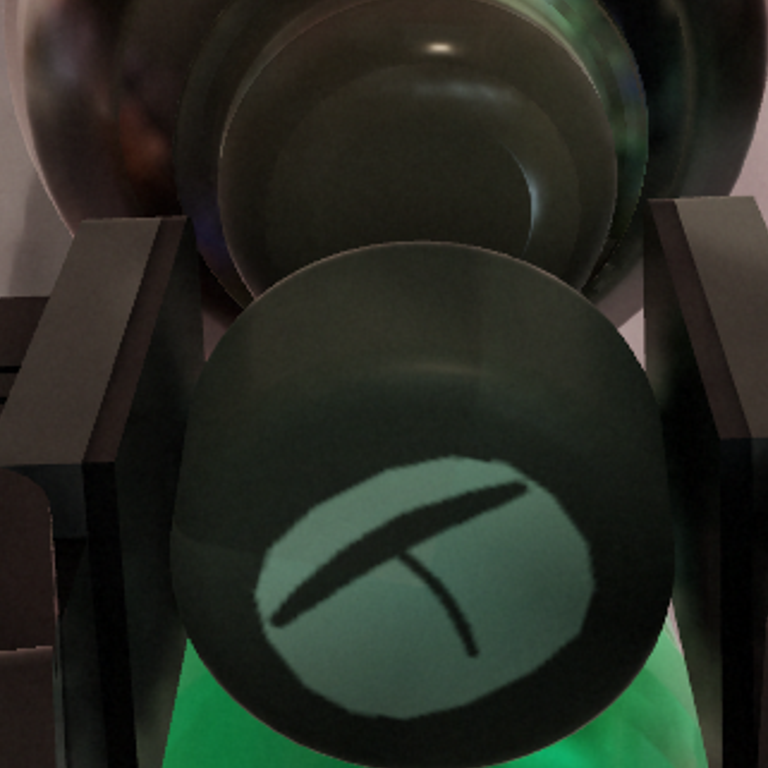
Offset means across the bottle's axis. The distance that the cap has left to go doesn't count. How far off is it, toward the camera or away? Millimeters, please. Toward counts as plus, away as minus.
-12.1 mm
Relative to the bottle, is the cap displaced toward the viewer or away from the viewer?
Away from the viewer
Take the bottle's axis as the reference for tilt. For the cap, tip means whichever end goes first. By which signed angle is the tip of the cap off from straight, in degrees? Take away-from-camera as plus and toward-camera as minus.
-8°
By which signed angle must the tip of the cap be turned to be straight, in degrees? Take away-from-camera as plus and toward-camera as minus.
+8°
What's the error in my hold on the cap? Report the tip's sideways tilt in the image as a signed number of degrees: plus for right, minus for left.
5°
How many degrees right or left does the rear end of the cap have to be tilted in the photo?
5° right.
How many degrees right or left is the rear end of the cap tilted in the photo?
5° left.
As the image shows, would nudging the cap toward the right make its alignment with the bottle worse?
No
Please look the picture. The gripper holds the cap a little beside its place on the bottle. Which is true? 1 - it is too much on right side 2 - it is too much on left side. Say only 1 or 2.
2
